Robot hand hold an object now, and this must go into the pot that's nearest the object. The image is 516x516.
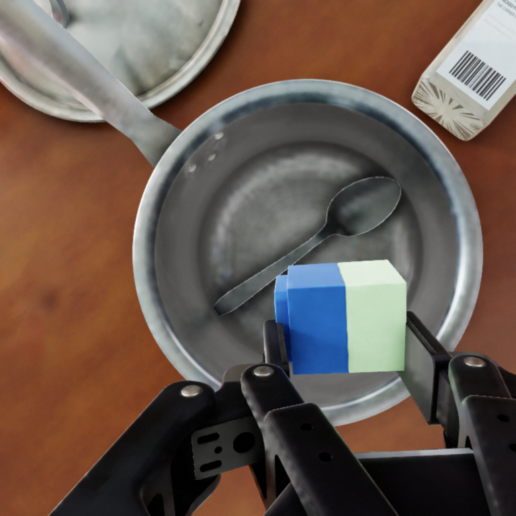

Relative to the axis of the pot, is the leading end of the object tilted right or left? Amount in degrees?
4.7° left
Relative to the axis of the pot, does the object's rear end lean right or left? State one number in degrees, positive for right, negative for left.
4.7
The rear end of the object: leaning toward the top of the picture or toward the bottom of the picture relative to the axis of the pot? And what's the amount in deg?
12.8° down
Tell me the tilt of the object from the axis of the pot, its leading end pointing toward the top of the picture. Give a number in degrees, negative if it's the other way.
12.8
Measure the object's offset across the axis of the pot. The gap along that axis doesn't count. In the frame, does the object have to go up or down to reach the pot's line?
It has to go up in the frame.
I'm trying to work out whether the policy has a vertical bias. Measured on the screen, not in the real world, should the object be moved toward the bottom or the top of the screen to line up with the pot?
Top
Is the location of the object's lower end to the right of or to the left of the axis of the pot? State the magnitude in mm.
18.2 mm right
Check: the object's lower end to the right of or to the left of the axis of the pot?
Right
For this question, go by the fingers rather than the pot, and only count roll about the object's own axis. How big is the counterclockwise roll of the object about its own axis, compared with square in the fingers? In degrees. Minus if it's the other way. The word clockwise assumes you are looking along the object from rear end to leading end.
2.3
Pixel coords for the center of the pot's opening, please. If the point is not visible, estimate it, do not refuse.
(297, 254)
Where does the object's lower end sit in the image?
(338, 300)
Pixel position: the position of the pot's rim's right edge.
(466, 254)
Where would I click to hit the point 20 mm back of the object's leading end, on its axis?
(344, 318)
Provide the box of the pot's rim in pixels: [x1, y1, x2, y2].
[146, 93, 465, 412]
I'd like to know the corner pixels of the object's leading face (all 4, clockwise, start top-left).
(288, 265), (387, 259), (388, 334), (293, 338)
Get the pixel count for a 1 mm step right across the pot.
2.3
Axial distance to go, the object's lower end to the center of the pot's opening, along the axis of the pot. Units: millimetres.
Unclear from nearly end-on: about 12 to 33 mm. A side view would help.
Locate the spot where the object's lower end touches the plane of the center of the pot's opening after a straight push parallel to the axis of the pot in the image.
(338, 296)
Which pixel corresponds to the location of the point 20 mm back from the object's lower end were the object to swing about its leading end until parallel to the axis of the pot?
(339, 306)
